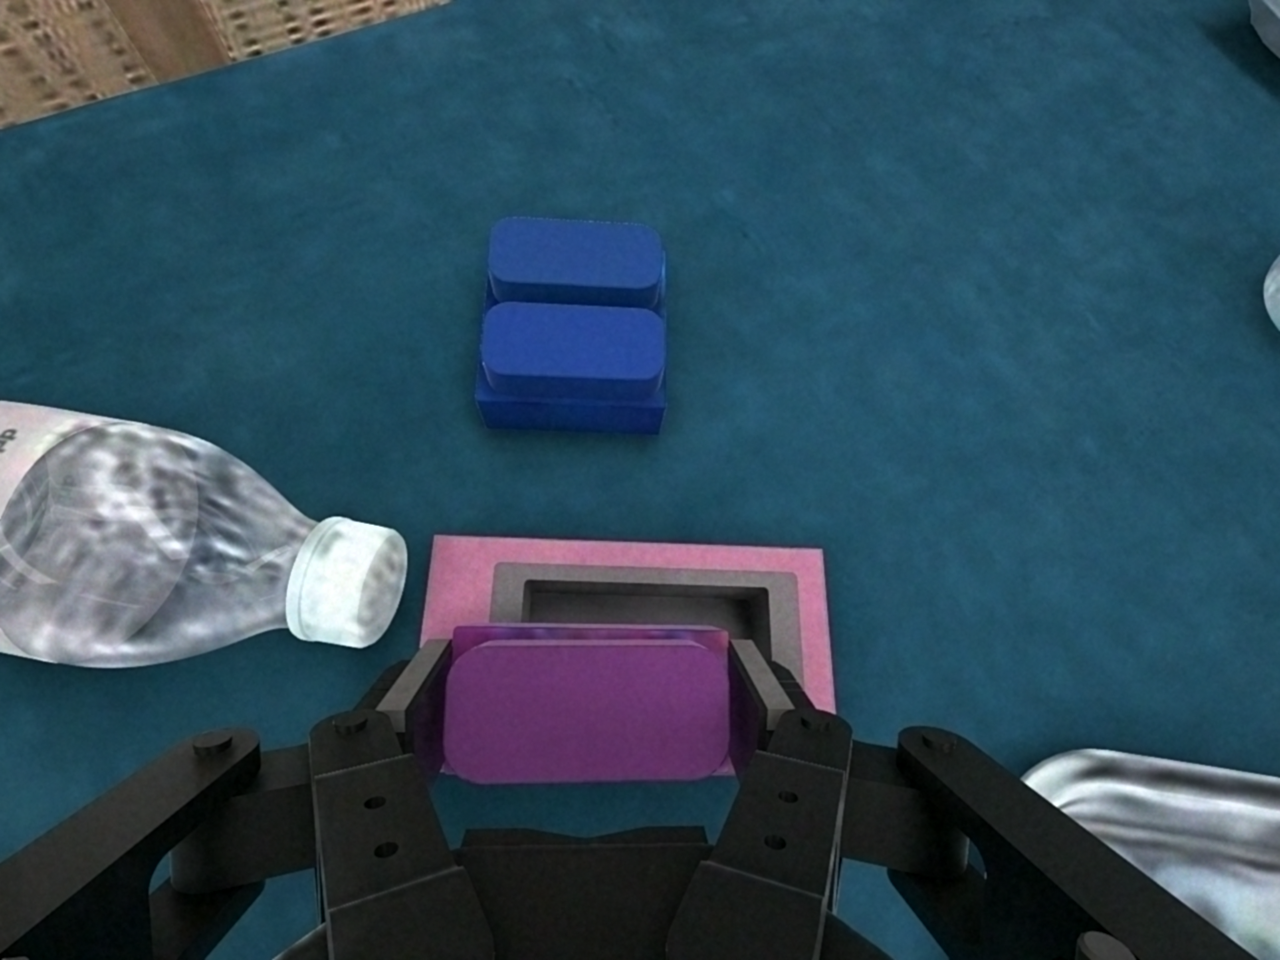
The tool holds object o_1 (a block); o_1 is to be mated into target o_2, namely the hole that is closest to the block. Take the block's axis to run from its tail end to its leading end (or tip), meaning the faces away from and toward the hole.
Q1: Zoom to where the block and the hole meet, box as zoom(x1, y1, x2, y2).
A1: zoom(240, 270, 930, 960)
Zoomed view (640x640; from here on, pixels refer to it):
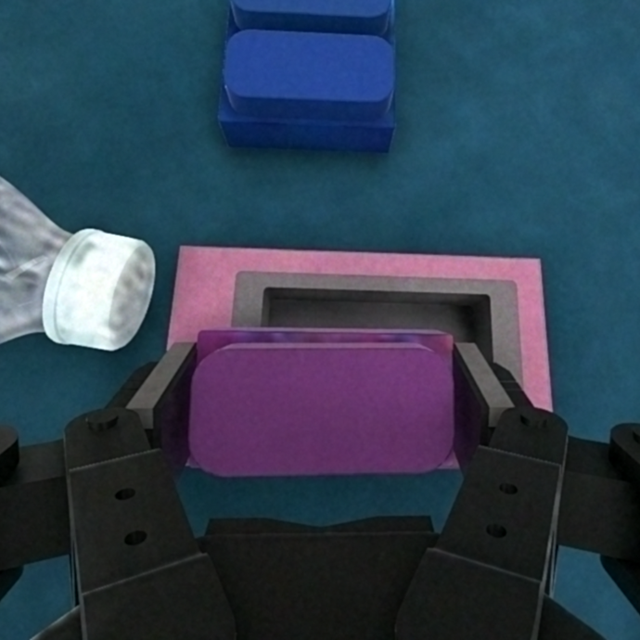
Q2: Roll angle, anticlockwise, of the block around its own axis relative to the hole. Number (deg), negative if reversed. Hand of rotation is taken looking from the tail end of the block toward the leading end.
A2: 1
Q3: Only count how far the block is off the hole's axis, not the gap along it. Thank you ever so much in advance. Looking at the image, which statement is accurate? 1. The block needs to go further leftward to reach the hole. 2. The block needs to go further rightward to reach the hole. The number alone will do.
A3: 2
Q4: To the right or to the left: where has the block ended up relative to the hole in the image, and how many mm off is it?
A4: To the left, 14.3 mm
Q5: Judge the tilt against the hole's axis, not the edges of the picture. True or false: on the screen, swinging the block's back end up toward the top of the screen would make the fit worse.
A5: False
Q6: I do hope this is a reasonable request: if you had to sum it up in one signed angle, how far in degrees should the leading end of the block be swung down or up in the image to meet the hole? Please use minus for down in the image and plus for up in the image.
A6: -9°
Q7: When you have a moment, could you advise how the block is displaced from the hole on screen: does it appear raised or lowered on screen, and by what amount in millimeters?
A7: Lowered, 9.0 mm
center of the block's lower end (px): (327, 386)
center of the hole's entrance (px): (377, 353)
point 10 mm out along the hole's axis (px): (380, 350)
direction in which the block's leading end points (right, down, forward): [-0.07, 0.18, 0.98]
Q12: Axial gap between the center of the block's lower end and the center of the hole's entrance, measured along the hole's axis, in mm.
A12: Can't tell exactly from nearly end-on: probably 0 to 14 mm. A side view would settle it.
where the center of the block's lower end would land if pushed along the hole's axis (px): (326, 386)
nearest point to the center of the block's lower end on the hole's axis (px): (379, 352)
